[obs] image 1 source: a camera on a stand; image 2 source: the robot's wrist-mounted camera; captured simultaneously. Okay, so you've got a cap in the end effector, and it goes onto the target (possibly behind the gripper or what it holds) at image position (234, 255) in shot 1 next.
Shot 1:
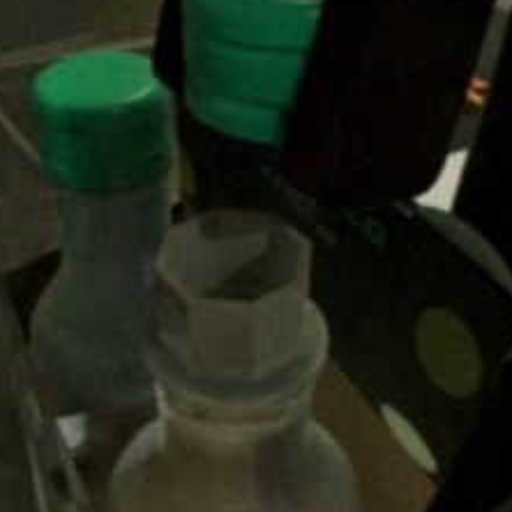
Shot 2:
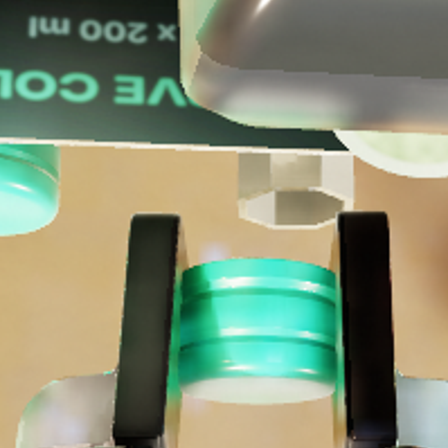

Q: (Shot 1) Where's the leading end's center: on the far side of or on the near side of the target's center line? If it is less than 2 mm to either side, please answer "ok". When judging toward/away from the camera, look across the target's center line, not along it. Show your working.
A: Shot 1: leading end at (285, 93), target at (234, 255)
Shot 2: leading end at (257, 282), target at (295, 208)
Let g be the gap along the axis, d the offset away from shot 1's camera, and s the offset to the right in shot 1
s ≈ 6.0 mm
In shot 1 it looks 20.5 mm out along the axis: 0.76 g + 0.65 d - 0.03 s = 20.5
In shot 2 it looks 11.0 mm out along the axis: 0.93 g - 0.23 d - 0.28 s = 11.0
Solving: g = 16.7 mm, d = 12.3 mm
Answer: Far side
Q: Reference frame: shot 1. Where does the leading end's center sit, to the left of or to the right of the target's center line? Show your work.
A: Leading end at (285, 93), target at (234, 255)
Gap along the axis ≈ 16.6 mm
Pushed straight on, it lands at (281, 199)
Its miss has a component of 45.0 px right
Scale that way ≈ 7.55 px/mm
Offset = 45.0 / 7.55 = 6.0 mm
Answer: Right
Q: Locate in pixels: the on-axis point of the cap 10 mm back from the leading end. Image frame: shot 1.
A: (287, 21)
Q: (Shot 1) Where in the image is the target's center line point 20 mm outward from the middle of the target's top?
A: (234, 117)
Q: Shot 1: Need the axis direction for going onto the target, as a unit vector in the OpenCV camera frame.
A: [0.01, 0.88, 0.47]
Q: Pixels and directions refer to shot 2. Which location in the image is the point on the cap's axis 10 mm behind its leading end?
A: (257, 347)
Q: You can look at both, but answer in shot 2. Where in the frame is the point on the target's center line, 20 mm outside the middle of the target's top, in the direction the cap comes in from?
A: (296, 324)
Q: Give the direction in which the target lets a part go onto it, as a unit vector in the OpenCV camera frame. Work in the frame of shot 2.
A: [0.01, -0.97, 0.24]
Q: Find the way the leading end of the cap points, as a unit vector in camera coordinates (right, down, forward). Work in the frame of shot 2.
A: [0.01, -0.97, 0.24]
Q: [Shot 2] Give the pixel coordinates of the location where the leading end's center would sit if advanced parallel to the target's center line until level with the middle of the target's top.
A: (258, 179)
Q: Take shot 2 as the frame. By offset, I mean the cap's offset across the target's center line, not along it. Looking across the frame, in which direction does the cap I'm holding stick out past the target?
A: To the left.
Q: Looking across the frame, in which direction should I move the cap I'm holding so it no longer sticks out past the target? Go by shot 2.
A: To the right.
